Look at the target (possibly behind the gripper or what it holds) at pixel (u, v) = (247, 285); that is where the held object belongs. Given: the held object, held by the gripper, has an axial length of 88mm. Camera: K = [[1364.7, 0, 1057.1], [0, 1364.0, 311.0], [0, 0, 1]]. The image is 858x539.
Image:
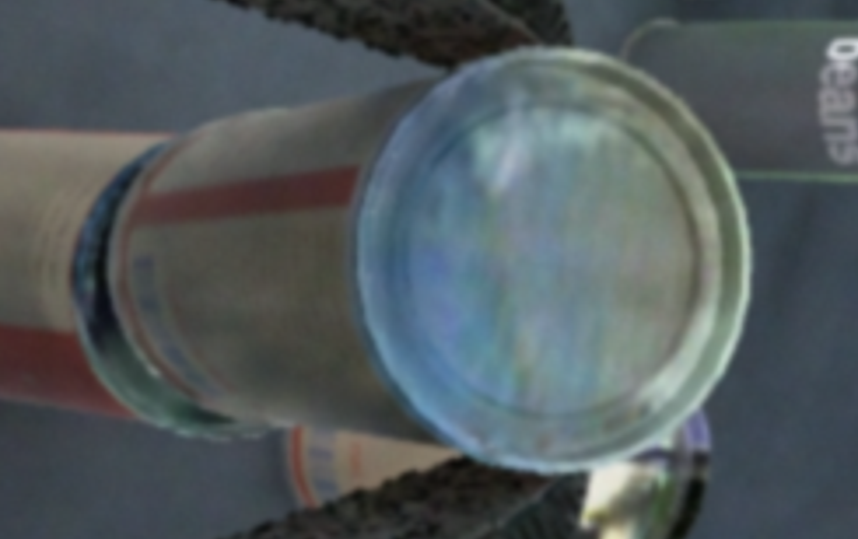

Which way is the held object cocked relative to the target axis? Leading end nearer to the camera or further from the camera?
Further
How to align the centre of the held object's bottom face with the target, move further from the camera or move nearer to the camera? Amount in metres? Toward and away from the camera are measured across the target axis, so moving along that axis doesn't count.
0.000 m
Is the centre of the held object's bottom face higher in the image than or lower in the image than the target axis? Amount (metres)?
0.003 m higher
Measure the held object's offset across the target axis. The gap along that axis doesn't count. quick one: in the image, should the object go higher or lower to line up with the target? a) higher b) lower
b
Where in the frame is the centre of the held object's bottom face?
(291, 268)
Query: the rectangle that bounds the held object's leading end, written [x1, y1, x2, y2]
[107, 110, 447, 425]
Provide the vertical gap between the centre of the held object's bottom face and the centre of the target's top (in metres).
0.010
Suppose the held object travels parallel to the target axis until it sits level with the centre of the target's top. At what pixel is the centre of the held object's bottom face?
(250, 264)
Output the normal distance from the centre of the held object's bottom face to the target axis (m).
0.003
